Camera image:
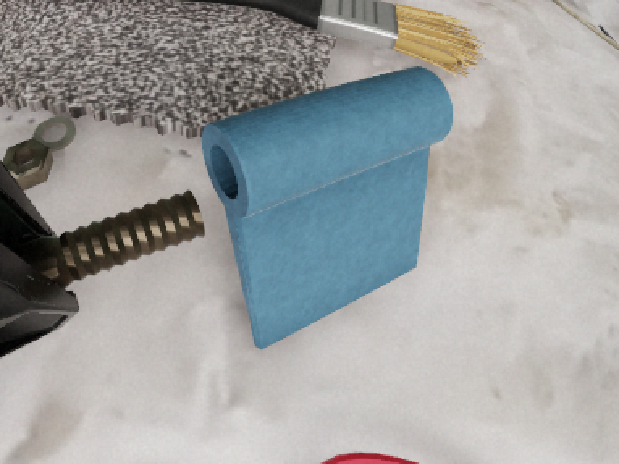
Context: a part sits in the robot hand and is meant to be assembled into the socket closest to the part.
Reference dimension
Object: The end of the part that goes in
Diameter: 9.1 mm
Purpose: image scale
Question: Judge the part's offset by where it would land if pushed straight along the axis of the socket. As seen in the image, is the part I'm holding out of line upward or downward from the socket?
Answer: downward
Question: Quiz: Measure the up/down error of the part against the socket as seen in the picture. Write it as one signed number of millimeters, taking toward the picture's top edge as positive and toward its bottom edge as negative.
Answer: -4.8 mm
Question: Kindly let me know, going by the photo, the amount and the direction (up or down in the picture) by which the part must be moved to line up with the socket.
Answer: Up, 4.8 mm
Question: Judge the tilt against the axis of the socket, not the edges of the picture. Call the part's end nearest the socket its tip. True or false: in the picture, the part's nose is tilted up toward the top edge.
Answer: False
